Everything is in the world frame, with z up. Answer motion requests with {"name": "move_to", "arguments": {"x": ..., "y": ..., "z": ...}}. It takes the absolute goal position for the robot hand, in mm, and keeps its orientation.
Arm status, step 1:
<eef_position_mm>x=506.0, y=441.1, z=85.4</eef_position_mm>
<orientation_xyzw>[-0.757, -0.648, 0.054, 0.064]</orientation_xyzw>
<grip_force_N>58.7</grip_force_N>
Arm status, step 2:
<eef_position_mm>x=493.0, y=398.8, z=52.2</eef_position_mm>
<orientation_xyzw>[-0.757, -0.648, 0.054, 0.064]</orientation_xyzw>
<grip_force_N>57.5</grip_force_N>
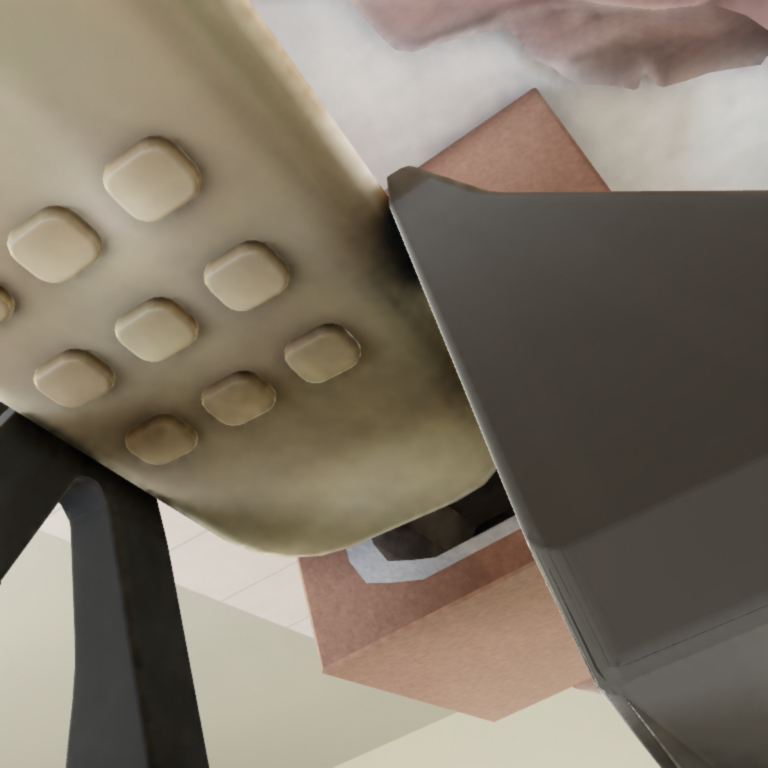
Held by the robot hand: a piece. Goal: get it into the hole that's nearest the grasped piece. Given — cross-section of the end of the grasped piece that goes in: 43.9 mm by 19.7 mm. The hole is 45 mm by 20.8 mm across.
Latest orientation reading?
[-0.757, -0.648, 0.054, 0.064]
